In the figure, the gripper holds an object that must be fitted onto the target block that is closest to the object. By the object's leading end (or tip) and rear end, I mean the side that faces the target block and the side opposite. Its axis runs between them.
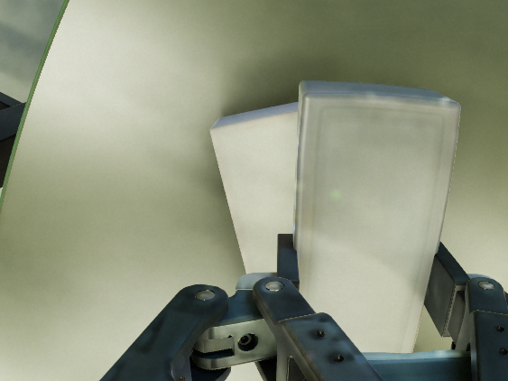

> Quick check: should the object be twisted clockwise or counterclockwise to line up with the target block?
counterclockwise
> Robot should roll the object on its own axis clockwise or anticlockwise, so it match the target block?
anticlockwise
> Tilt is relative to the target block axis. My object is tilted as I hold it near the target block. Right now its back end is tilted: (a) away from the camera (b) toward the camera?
a
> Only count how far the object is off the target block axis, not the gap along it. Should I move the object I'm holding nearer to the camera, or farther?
I should move it farther.
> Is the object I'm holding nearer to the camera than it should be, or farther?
It's nearer than it should be.
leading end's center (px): (353,239)
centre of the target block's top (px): (291,247)
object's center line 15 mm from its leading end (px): (358,257)
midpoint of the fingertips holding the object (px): (356,256)
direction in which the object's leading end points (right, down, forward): [0.04, -0.44, 0.90]
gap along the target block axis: 24.4 mm
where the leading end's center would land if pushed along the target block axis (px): (345,216)
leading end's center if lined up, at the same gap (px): (292,273)
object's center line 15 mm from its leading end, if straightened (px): (358,256)
